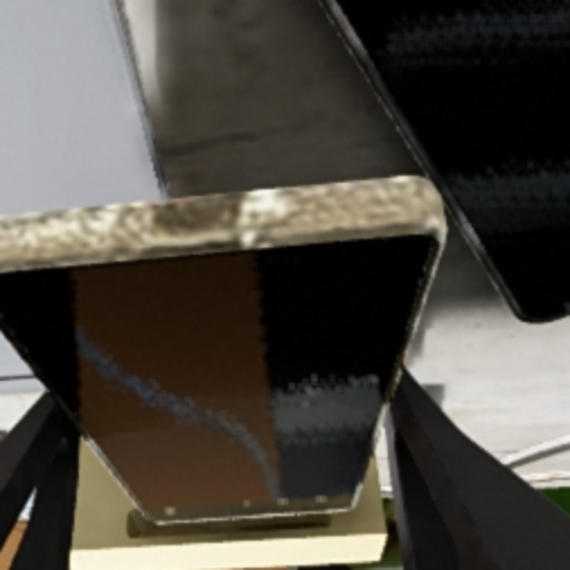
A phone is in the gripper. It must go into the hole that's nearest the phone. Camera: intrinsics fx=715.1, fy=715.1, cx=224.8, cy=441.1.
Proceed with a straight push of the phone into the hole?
Not yet. Swing the phone's tail end 8° away from the viewer, pivoting on its leading end. Shift the phone 0.009 m to the left. Then guide it straight in.
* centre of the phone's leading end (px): (250, 504)
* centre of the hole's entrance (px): (228, 517)
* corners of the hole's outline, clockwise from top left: (127, 508), (329, 497), (332, 527), (126, 538)
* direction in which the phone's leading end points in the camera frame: [0.08, 0.34, 0.94]
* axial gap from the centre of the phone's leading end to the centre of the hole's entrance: 0.008 m
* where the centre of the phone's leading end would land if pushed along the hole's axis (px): (252, 513)
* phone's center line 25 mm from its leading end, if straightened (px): (246, 476)
